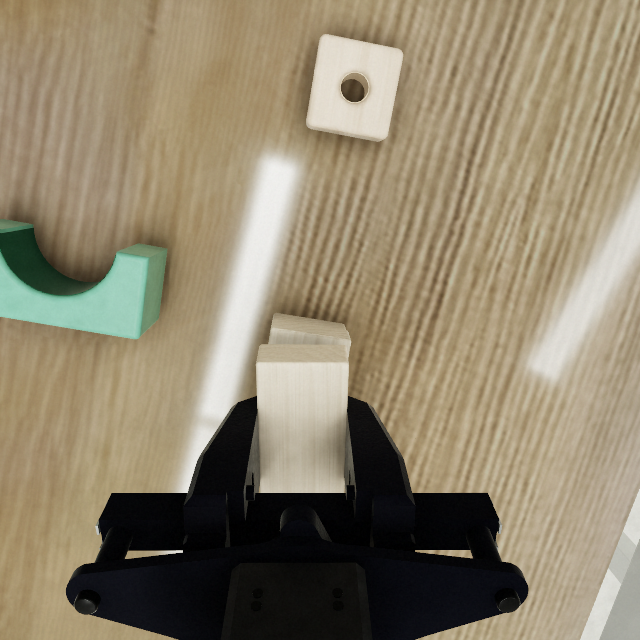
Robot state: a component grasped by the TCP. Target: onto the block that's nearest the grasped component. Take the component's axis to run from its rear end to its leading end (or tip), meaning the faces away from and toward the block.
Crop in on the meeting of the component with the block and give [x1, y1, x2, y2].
[160, 290, 450, 580]
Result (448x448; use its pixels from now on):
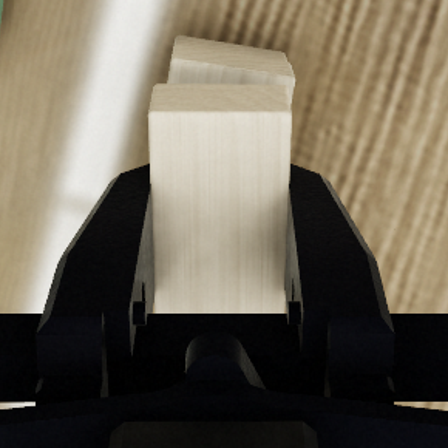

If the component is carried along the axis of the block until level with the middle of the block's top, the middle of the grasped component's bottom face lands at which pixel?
(220, 190)

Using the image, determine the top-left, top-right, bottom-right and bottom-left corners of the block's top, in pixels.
(169, 56), (298, 76), (253, 313), (132, 296)

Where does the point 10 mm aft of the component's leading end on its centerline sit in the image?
(220, 228)

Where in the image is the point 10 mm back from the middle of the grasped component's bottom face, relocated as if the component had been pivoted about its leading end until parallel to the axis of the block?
(221, 221)

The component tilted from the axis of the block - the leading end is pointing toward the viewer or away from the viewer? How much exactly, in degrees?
Toward, 9°

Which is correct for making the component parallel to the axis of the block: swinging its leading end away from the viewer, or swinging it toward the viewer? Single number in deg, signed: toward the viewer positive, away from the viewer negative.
-9

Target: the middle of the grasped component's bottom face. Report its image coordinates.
(220, 202)

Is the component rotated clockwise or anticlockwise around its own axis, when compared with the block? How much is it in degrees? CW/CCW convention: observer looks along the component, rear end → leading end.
Anticlockwise, 9°

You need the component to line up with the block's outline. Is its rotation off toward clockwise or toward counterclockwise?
It's off toward counterclockwise.

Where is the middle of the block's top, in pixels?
(213, 189)

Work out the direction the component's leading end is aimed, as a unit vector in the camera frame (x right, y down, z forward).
[-0.01, -0.39, 0.92]

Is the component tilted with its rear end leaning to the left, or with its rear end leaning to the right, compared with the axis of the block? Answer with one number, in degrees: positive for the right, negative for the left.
-1
